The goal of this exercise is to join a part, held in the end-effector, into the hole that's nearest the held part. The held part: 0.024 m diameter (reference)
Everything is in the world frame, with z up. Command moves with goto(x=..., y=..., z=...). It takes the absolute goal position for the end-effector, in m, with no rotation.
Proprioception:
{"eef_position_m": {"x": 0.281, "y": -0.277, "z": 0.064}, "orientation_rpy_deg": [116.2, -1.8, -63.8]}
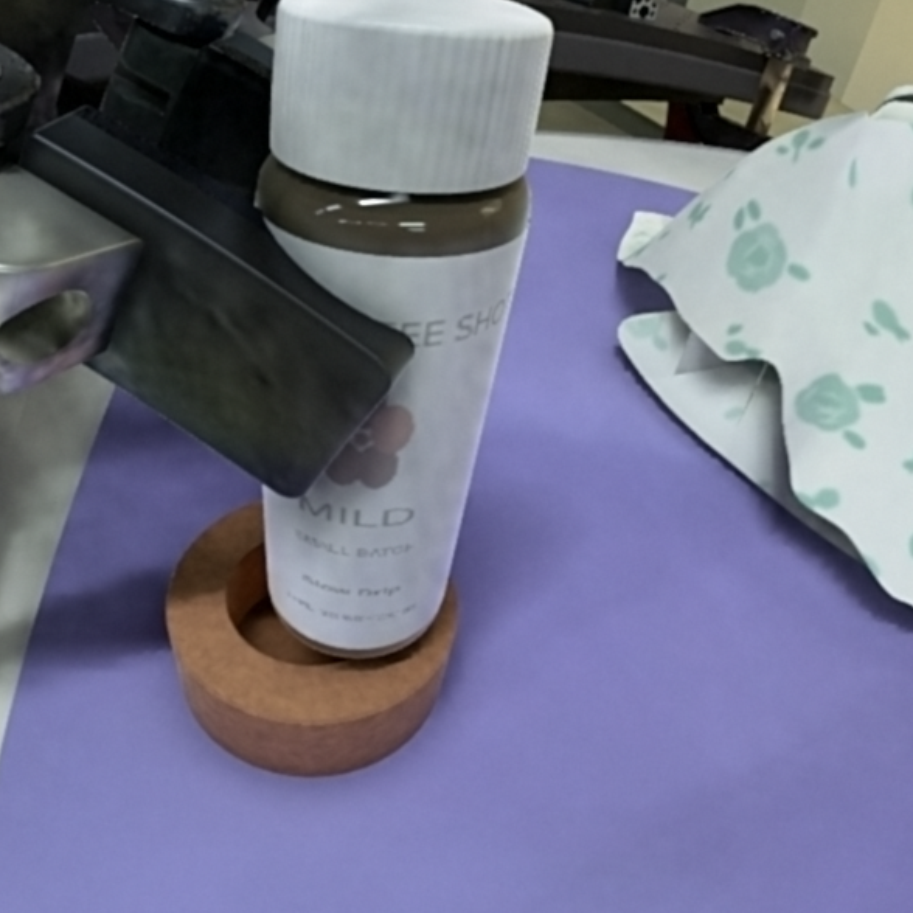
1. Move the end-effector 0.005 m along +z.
goto(x=0.281, y=-0.277, z=0.069)

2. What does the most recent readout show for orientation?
[116.2, -1.8, -63.8]
